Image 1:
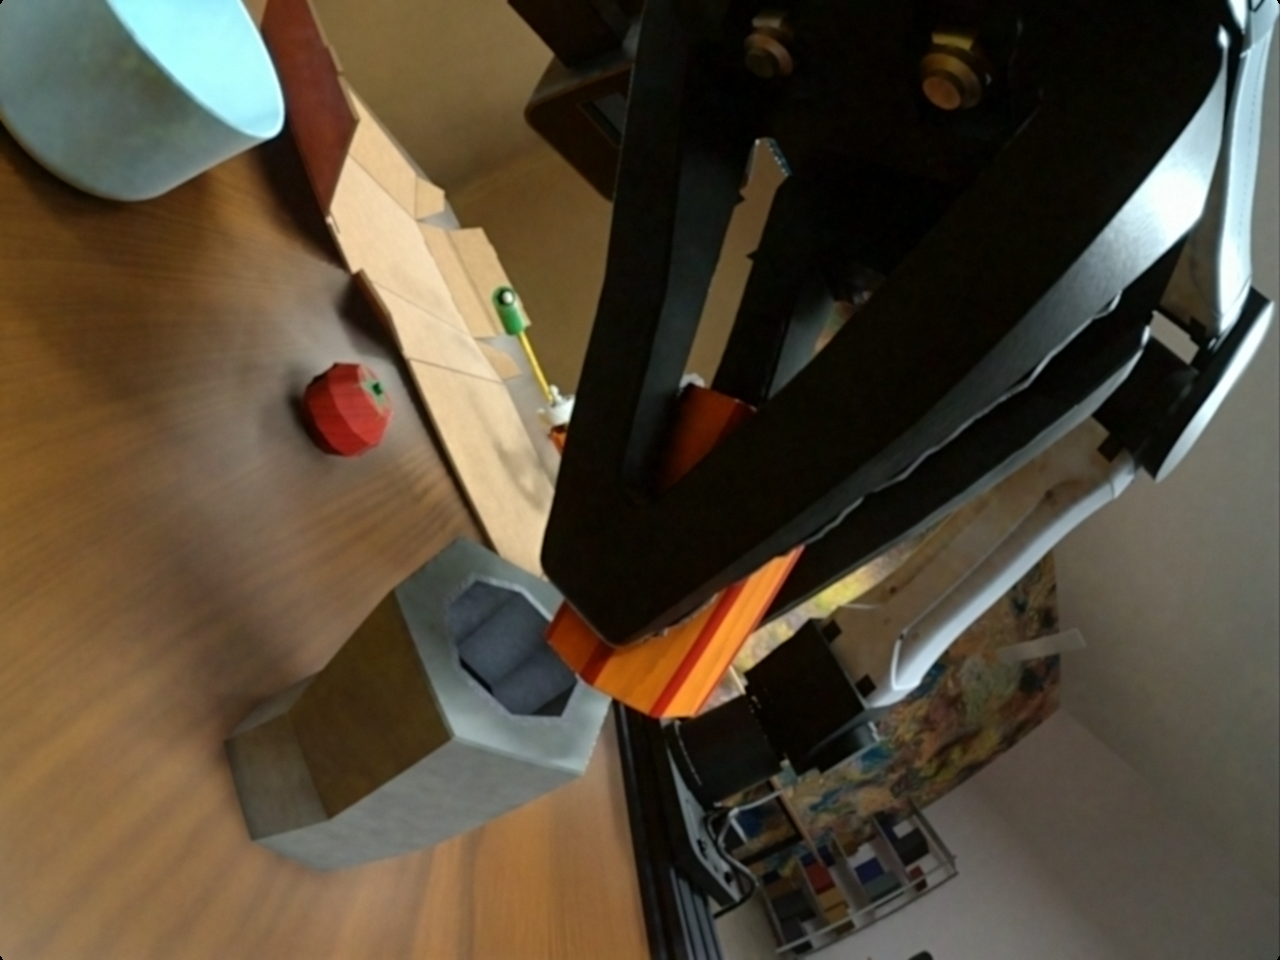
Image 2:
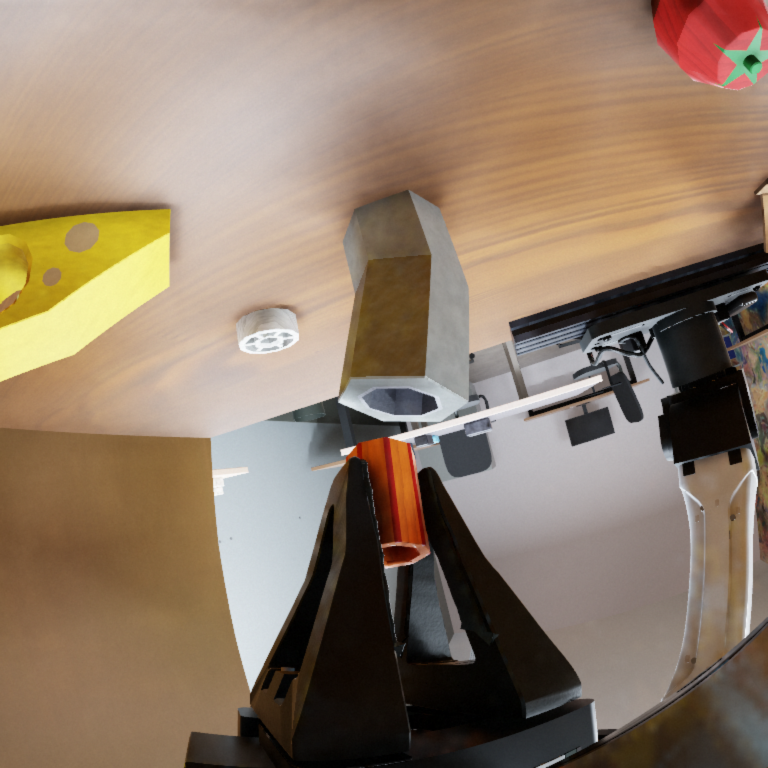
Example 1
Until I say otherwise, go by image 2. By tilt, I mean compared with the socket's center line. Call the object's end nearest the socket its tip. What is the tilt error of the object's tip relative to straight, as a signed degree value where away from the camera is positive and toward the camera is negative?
+21°

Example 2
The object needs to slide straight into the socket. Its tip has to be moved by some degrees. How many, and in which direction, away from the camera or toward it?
21 degrees, toward the camera.

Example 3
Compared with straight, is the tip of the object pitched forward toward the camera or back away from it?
The tip is pitched back away from the camera.

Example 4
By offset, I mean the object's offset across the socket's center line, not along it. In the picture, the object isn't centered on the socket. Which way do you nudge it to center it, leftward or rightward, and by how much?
Rightward, 4 mm

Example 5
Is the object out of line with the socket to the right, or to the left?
left

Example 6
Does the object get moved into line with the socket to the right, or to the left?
right

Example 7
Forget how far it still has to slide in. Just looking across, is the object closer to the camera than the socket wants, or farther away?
farther away

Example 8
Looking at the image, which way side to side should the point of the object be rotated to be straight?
Right
